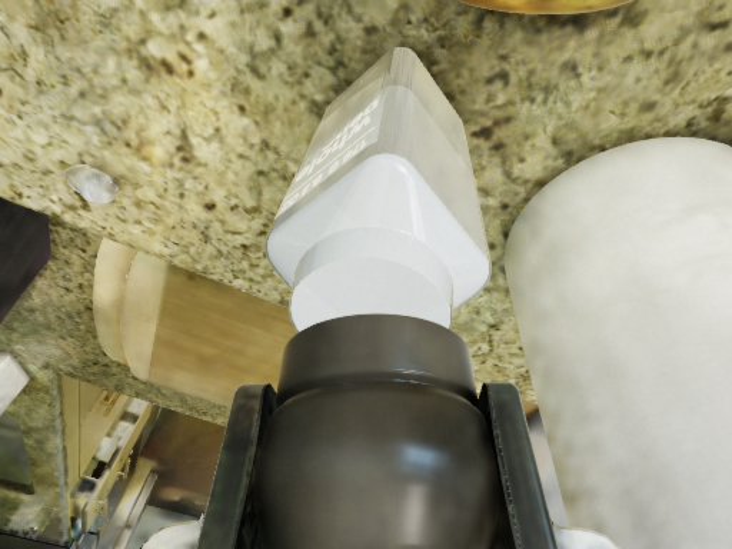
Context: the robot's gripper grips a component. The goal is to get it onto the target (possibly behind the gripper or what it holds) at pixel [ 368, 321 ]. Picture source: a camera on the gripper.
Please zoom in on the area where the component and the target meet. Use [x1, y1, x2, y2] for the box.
[150, 119, 580, 549]
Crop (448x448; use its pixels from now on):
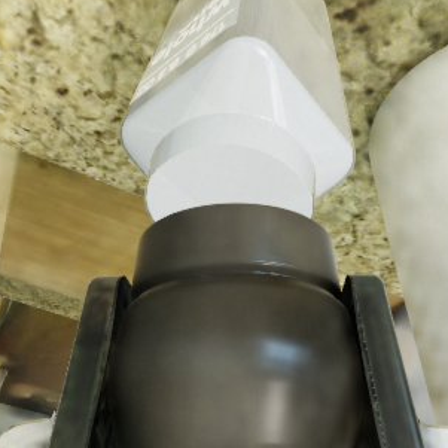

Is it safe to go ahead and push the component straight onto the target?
No. Swing the component's tail end 6° to the left and 12° nearer to the camera, pivoting on its leading end. Move the component 2.9 mm to the left and 6.7 mm nearer to the camera. Then slide it straight on.

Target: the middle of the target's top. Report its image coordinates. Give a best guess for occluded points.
(227, 211)

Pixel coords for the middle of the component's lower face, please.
(235, 250)

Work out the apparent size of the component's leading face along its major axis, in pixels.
194

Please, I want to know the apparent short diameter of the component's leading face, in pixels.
84

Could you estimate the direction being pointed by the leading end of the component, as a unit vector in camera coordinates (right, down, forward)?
[0.00, -0.81, 0.59]

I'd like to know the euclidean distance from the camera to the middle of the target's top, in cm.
10.6 cm

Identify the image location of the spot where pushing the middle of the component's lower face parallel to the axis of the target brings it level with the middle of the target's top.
(237, 230)
